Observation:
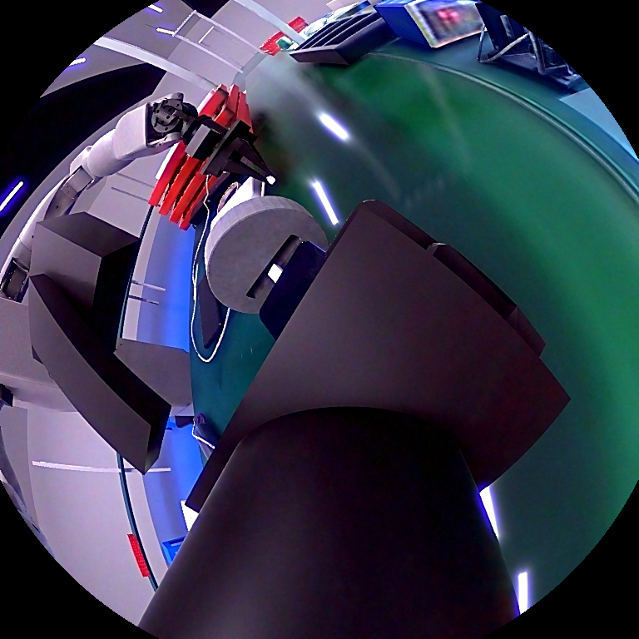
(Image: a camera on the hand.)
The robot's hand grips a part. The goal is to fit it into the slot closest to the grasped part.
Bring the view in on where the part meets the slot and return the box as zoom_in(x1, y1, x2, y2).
zoom_in(210, 210, 340, 340)
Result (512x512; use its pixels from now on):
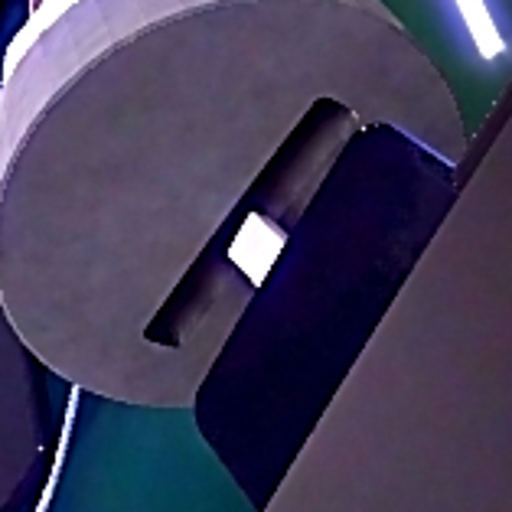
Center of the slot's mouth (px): [243, 229]
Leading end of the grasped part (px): [247, 235]
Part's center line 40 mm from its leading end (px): [343, 331]
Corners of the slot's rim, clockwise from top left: [321, 93], [361, 115], [179, 349], [138, 337]
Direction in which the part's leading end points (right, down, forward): [-0.58, -0.59, 0.57]
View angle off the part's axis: 39 degrees
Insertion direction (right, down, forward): [-0.42, -0.72, 0.55]
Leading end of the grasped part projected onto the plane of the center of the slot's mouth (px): [244, 228]

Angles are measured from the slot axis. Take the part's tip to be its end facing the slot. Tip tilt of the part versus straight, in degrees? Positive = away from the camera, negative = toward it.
+3°

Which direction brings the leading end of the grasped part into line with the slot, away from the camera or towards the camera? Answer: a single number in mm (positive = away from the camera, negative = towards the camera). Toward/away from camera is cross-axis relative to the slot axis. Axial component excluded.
+0.2

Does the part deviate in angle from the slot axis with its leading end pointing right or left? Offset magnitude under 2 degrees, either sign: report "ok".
Left

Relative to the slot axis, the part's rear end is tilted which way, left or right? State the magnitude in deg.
Right, 11 degrees

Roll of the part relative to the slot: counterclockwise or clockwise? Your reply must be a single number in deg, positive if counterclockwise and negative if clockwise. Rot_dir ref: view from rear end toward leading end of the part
0

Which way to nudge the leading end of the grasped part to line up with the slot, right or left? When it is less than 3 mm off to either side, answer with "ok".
ok
